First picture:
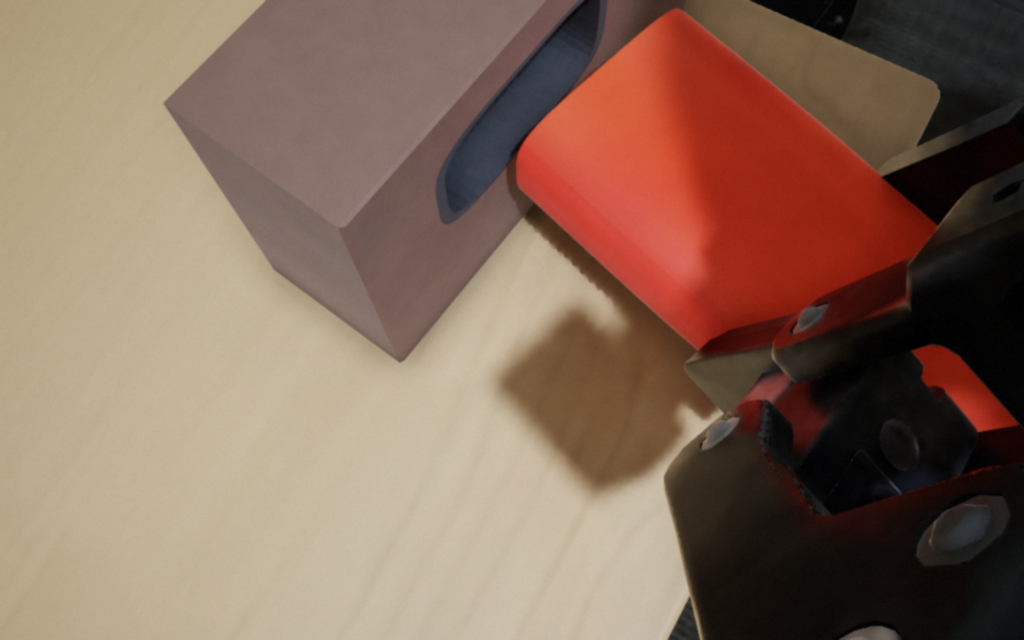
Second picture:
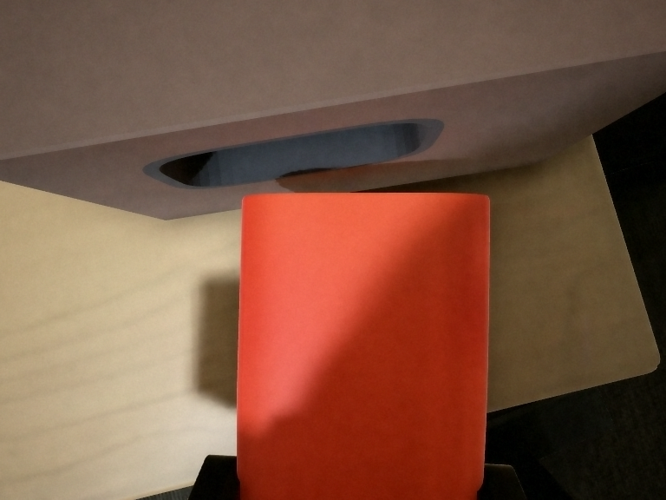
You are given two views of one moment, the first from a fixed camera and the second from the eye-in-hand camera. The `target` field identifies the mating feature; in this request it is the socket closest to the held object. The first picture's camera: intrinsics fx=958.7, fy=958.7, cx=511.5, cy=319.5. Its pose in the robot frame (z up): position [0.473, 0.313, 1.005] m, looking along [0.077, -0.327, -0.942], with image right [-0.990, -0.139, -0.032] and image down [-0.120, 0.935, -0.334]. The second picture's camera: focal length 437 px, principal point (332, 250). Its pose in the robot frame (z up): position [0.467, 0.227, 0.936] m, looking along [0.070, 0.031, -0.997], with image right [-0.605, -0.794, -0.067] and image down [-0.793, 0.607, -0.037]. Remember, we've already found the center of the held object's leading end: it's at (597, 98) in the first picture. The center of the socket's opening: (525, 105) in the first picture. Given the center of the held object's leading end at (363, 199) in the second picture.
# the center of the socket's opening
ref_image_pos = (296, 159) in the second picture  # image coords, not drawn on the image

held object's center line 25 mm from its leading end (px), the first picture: (703, 189)
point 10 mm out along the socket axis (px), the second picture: (304, 217)
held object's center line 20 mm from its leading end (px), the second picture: (361, 315)
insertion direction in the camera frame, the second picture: [-0.14, -0.99, 0.05]
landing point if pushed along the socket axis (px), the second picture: (356, 154)
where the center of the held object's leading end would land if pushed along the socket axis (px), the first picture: (560, 74)
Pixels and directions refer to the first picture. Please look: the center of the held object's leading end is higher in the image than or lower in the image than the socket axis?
higher
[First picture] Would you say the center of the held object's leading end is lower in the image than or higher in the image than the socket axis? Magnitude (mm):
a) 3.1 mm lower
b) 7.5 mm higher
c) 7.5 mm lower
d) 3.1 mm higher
b
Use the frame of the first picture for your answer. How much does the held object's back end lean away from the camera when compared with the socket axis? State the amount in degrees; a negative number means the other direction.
-4
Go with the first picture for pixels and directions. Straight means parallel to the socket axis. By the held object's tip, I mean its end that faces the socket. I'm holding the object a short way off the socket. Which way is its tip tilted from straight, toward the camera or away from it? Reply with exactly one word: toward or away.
away
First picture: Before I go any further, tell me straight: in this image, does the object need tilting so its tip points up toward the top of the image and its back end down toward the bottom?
No
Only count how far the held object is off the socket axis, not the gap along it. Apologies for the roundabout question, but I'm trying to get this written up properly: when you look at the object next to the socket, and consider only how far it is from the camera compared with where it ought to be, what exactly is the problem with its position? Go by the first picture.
It's too far from the camera
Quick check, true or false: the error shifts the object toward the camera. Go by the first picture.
False
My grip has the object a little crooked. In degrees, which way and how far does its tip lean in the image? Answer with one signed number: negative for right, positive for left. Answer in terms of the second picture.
-9°
